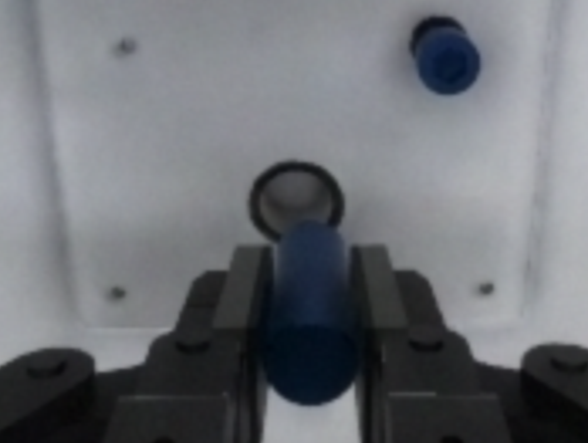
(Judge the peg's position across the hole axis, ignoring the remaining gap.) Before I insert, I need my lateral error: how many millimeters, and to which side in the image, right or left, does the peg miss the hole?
4.1 mm, right
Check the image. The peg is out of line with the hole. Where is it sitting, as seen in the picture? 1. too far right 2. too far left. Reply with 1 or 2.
1
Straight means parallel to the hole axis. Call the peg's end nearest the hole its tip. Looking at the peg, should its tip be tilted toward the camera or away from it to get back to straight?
toward
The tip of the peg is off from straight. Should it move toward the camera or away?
toward
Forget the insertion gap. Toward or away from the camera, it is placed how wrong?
Too far away from the camera
